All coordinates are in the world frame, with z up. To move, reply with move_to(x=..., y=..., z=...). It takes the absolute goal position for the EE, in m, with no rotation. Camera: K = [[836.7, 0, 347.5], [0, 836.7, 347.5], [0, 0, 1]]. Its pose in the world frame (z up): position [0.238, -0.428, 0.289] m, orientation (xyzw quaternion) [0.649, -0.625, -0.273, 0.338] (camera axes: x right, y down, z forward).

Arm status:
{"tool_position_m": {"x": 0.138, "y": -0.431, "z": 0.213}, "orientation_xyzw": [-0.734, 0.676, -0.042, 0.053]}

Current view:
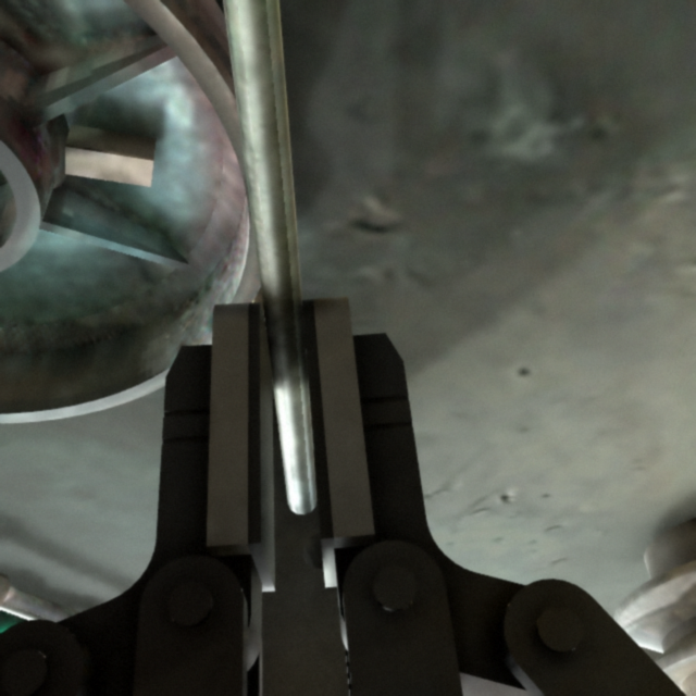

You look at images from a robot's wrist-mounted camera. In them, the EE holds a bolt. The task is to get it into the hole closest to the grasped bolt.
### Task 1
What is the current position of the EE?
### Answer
{"x": 0.138, "y": -0.431, "z": 0.213}
